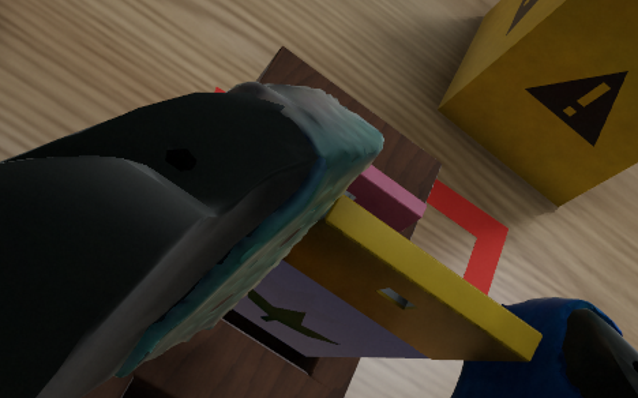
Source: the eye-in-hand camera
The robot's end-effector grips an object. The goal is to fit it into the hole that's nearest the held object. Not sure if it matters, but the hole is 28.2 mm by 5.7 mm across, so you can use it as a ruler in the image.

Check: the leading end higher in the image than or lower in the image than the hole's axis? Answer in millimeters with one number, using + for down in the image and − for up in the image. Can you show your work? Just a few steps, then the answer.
Leading end at (254, 313), hole at (254, 320)
Gap along the axis ≈ 1.8 mm
Pushed straight in, it lands at (250, 316)
Its miss has a component of 3.4 px up in the image
Scale that way ≈ 5.04 px/mm
Offset = 3.4 / 5.04 = 0.7 mm
So: -0.7
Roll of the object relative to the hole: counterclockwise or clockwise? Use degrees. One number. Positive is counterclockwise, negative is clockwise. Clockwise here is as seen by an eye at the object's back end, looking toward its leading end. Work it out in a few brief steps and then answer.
Across its leading end, its midline runs from (250, 320) to (258, 306)
Matched to the hole, that would run from (250, 321) to (258, 306)
So it's rolled about 0°
So: 0
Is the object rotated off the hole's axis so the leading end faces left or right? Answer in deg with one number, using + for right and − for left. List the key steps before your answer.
Leading end at (254, 313)
50 mm back along its center line: (347, 296)
If it were straight, that would be at (397, 209)
The difference has a component of 45.2 px left
At about 6.63 px/mm, that's 45.2 / 6.63 = 6.8 mm
Its back end leans asin(6.8 / 50) = 8° that way, so its leading end points right
So: +8
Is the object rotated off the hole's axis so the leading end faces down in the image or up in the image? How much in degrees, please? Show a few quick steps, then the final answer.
Leading end at (254, 313)
50 mm back along its center line: (347, 296)
If it were straight, that would be at (397, 209)
The difference has a component of 90.2 px down in the image
At about 6.94 px/mm, that's 90.2 / 6.94 = 13.0 mm
Its back end leans asin(13.0 / 50) = 15° that way, so its leading end points up in the image
So: up, 15°
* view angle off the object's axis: 14°
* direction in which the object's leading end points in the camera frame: [-0.31, 0.10, 0.94]
